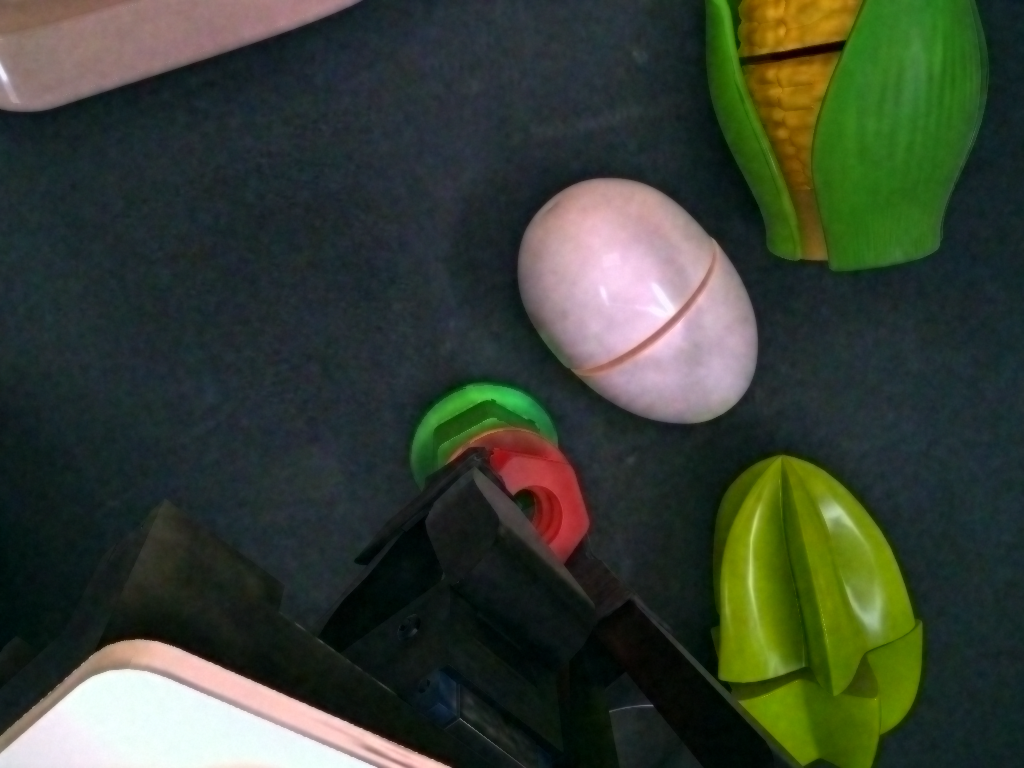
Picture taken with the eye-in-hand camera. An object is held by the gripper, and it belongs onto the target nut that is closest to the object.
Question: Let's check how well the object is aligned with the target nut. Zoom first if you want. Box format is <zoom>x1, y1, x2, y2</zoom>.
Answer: <zoom>320, 320, 610, 610</zoom>
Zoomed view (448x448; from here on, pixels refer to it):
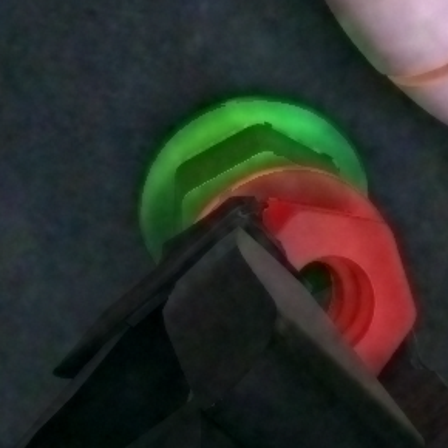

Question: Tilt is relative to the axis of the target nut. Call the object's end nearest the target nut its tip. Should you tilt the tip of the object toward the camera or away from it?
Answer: toward

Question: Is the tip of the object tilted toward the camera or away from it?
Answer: away

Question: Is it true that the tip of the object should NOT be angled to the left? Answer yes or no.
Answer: yes

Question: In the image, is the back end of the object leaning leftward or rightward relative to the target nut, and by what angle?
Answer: Rightward, 22°

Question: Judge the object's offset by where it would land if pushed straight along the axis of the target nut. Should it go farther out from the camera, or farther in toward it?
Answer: Farther in toward the camera, 3.0 mm.

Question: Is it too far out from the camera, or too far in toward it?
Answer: Too far out from the camera, 3.0 mm.

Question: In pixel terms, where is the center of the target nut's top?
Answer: [264, 240]

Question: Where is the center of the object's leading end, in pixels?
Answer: [285, 291]

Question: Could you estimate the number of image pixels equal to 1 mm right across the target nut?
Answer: 7.1

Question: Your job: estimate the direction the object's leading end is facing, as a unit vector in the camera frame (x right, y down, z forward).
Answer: [-0.44, -0.04, 0.90]

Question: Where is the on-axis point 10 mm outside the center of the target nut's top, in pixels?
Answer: [273, 272]

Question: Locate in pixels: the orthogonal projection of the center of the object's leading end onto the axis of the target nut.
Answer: [274, 274]

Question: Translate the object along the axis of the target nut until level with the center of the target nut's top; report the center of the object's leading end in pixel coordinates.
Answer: [274, 256]

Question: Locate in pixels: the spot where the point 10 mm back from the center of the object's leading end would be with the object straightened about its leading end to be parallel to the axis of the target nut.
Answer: [296, 327]
